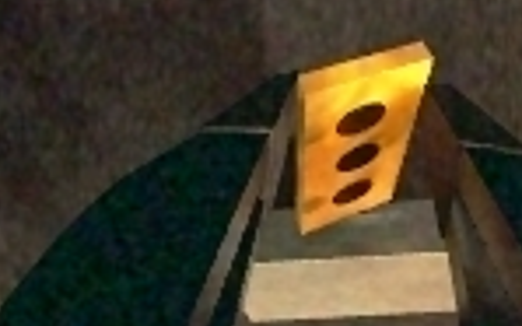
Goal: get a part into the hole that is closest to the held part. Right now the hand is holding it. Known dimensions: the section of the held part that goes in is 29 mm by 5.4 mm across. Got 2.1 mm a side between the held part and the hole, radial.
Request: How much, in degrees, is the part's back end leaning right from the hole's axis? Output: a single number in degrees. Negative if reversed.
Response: 9.9

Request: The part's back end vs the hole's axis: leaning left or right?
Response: Right

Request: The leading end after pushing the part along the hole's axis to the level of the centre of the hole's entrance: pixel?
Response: (352, 244)

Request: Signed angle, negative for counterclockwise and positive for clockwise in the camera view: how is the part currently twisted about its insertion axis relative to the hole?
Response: -22.8°

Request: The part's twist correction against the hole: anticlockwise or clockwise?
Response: The twist correction is clockwise.

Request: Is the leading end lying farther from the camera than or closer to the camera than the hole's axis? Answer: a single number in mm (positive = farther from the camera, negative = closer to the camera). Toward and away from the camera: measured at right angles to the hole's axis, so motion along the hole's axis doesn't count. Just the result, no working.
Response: -5

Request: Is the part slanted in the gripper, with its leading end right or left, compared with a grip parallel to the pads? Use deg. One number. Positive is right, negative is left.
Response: 0.3

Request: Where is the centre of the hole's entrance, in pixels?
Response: (355, 227)

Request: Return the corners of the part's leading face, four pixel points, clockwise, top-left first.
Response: (295, 217), (383, 184), (390, 200), (302, 234)

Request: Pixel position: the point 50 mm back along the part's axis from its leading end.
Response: (359, 118)

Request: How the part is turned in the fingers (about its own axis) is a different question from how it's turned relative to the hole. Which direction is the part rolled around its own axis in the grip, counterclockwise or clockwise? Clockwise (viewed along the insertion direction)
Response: Counterclockwise

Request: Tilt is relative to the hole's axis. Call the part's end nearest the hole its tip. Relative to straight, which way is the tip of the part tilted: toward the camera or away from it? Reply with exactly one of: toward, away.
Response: away

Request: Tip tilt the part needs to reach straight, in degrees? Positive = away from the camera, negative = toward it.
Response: -5.8°

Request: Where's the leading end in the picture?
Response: (344, 208)

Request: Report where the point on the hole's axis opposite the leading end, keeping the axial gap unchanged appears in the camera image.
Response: (347, 191)

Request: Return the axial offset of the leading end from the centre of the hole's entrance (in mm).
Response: 24 mm

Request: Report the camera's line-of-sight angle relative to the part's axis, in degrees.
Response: 24.1°
